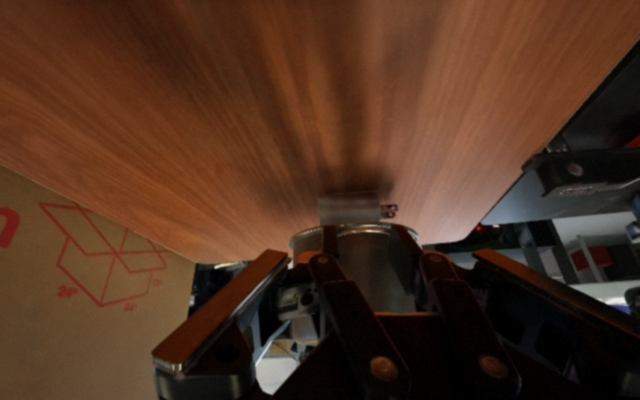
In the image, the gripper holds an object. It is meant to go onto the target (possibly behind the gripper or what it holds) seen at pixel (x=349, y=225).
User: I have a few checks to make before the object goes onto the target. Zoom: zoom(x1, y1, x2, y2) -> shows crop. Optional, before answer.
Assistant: zoom(280, 120, 480, 320)
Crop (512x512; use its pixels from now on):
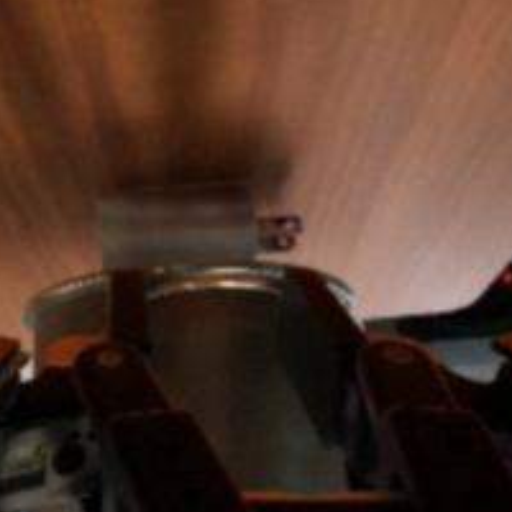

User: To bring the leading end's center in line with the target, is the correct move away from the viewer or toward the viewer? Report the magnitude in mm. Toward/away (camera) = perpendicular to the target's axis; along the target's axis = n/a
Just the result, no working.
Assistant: Away, 6.1 mm

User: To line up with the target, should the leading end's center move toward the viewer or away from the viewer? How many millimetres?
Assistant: Away, 6.1 mm

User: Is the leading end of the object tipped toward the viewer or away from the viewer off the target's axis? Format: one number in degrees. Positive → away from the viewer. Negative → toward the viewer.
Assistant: -4.4

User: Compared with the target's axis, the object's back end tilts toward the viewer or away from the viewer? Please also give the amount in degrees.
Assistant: Away, 4.4°

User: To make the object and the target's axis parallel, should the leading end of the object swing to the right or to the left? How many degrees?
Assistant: Left, 2.0°

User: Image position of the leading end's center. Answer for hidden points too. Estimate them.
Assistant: [184, 310]

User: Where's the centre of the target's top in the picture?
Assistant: [178, 270]

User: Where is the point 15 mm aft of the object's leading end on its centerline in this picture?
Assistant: [187, 360]

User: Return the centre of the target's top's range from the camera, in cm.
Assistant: 23.9 cm

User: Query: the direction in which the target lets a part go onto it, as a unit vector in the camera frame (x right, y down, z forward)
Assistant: [-0.05, -0.89, 0.46]

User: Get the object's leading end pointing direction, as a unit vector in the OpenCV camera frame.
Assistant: [-0.03, -0.92, 0.39]

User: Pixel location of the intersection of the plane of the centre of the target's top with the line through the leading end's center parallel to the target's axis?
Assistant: [179, 263]

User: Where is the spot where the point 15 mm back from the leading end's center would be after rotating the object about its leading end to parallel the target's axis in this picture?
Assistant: [189, 359]

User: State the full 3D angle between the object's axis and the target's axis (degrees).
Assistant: 4.8°
